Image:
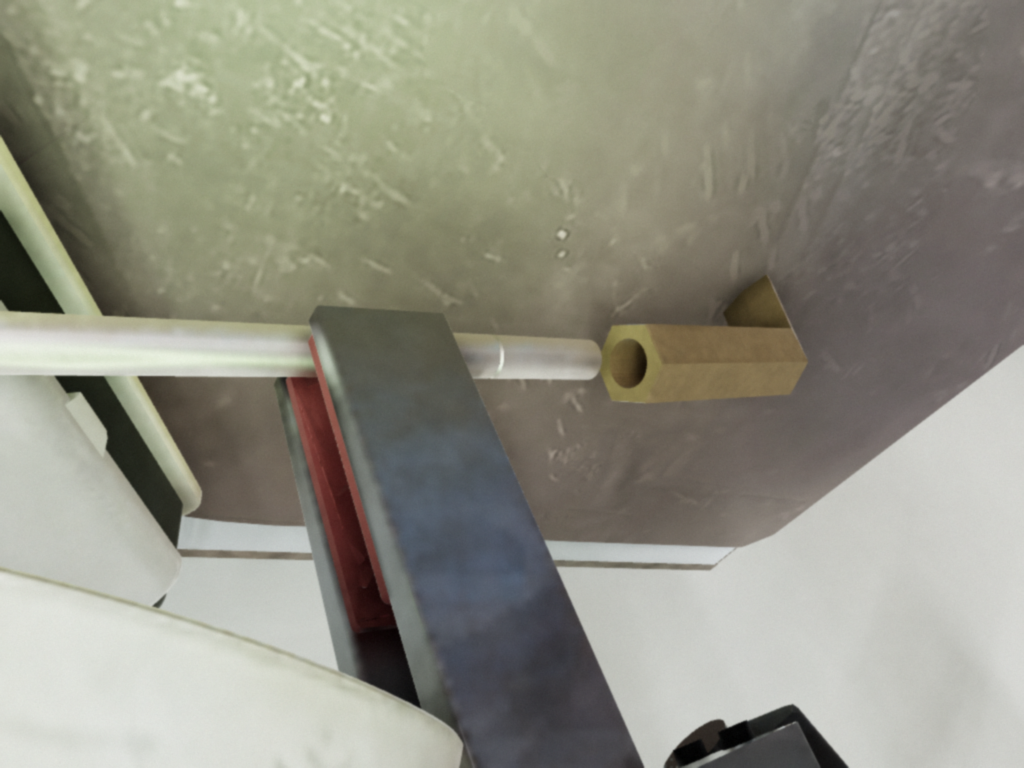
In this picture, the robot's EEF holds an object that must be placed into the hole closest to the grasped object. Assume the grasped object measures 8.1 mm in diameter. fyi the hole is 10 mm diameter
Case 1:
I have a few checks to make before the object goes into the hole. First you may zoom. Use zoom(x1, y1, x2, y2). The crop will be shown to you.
zoom(470, 290, 650, 470)
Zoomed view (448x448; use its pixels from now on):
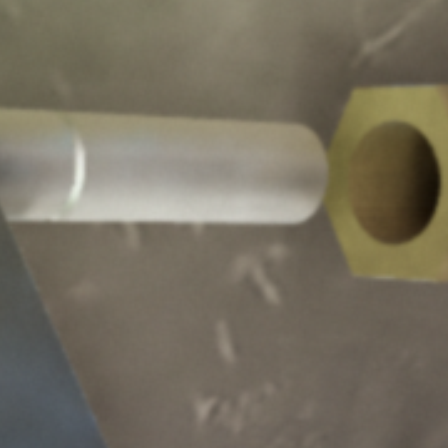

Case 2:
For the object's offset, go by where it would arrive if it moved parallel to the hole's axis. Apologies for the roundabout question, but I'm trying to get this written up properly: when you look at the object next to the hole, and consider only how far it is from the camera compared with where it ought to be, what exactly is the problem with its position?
It's too far from the camera

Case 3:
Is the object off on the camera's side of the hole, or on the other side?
the other side

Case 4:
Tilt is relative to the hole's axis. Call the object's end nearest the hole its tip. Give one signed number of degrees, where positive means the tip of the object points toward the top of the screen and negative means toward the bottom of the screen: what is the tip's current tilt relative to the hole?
-2
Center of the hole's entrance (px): (392, 182)
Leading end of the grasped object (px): (299, 173)
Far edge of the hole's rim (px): (347, 183)
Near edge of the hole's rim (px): (440, 182)
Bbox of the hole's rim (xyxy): [347, 120, 440, 244]
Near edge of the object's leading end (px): (334, 173)
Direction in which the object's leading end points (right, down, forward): [0.79, 0.00, 0.61]
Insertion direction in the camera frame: [0.78, -0.03, 0.63]
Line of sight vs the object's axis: 47°

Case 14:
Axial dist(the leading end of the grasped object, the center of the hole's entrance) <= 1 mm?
No
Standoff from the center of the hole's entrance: 4 mm
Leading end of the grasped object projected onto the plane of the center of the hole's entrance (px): (336, 173)
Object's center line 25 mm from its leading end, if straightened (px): (54, 176)
